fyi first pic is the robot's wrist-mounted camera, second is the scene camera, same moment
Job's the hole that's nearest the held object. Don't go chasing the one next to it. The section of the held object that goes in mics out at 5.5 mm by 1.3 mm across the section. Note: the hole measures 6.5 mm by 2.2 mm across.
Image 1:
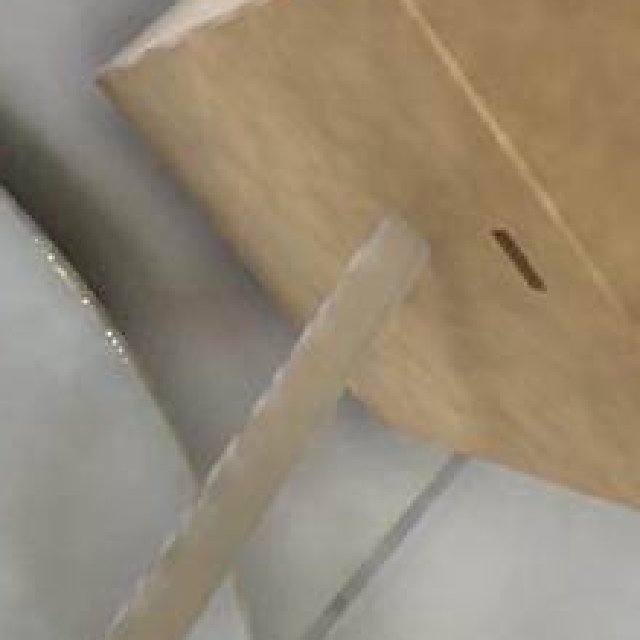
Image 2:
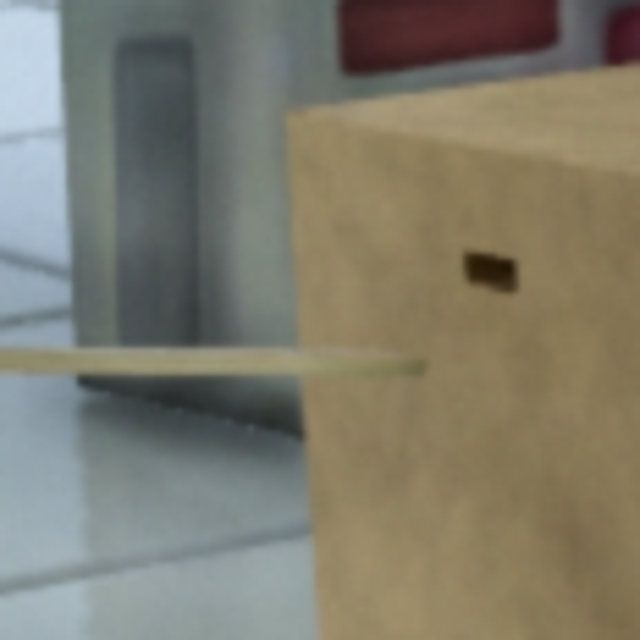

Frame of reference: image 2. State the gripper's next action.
Swing the held object's rear end 8° down in the image and 9° farther from the camera, pivoting on its leading end. Shift the held object 0.005 m up in the image and 0.007 m closer to the camera. Then guide it straight in.
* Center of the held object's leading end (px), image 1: [409, 230]
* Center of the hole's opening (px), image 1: [519, 260]
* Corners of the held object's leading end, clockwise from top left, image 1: [383, 209], [392, 207], [435, 250], [426, 252]
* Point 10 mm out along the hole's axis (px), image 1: [435, 348]
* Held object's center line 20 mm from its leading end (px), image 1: [278, 429]
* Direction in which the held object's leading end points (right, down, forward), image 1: [0.53, -0.79, 0.31]
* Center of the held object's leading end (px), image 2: [407, 363]
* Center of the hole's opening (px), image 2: [490, 272]
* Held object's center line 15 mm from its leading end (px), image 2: [219, 361]
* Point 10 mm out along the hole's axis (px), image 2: [354, 292]
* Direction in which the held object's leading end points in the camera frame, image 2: [0.82, 0.00, 0.57]
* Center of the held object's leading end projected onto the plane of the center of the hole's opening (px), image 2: [449, 357]
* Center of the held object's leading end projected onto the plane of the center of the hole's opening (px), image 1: [435, 204]
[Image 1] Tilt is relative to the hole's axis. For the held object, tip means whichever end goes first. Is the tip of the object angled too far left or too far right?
Too far left
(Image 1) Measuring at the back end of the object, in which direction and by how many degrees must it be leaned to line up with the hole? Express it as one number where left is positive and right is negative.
+10°
